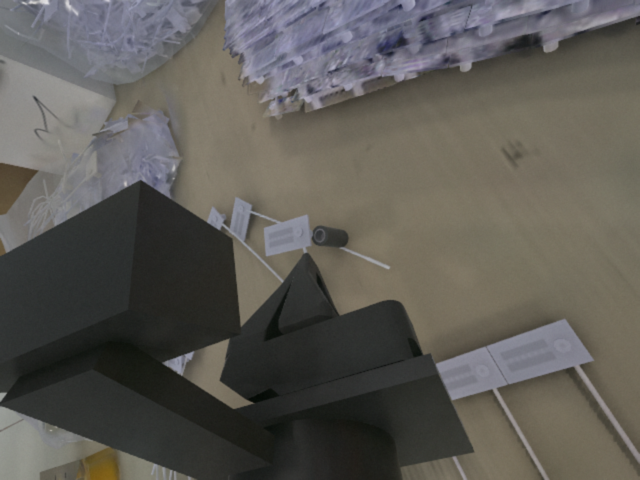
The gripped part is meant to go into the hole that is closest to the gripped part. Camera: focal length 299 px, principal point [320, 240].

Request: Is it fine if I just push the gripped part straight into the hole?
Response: Yes. It's lined up and straight, so slide it straight in.

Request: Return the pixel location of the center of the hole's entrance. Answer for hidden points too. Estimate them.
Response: [319, 235]

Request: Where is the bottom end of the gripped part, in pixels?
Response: [309, 234]

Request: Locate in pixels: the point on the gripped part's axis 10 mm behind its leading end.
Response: [299, 232]

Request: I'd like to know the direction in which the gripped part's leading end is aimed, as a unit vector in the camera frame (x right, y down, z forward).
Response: [0.57, 0.10, 0.82]

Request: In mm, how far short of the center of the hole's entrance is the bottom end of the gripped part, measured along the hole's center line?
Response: 11.5 mm

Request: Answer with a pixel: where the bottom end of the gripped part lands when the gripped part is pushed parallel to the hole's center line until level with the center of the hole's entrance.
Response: [319, 235]

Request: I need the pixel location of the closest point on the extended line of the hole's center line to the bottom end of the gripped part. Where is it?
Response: [309, 234]

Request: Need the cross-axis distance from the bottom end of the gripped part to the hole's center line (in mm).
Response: 0.5 mm
